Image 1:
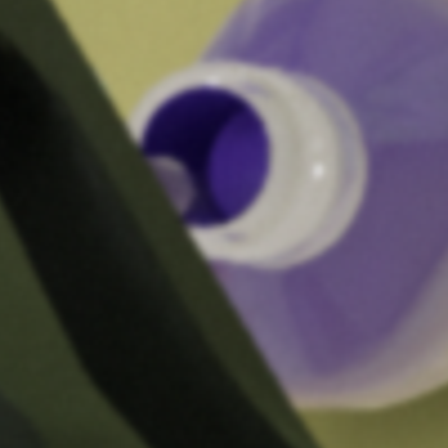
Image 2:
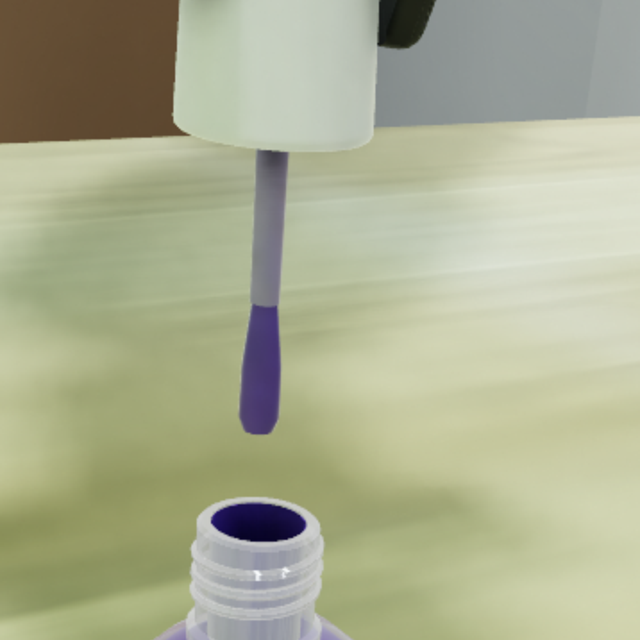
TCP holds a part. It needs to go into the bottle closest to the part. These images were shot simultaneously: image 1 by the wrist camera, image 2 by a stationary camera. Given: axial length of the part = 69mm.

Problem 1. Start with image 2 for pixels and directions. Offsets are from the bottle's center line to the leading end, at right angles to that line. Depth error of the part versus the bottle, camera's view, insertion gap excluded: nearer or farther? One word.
farther
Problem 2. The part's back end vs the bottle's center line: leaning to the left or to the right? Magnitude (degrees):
0°
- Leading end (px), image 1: [172, 191]
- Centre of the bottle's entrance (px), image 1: [203, 156]
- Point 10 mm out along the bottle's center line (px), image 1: [144, 146]
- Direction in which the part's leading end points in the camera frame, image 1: [0.38, 0.03, 0.92]
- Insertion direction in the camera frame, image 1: [0.38, 0.04, 0.93]
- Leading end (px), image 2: [258, 430]
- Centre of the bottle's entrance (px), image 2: [259, 521]
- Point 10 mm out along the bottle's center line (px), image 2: [263, 424]
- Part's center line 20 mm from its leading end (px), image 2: [268, 219]
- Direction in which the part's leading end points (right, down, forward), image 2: [-0.09, 0.87, 0.49]
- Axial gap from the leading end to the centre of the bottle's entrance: 8 mm
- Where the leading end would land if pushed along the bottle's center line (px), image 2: [254, 508]
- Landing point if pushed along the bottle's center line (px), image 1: [219, 198]
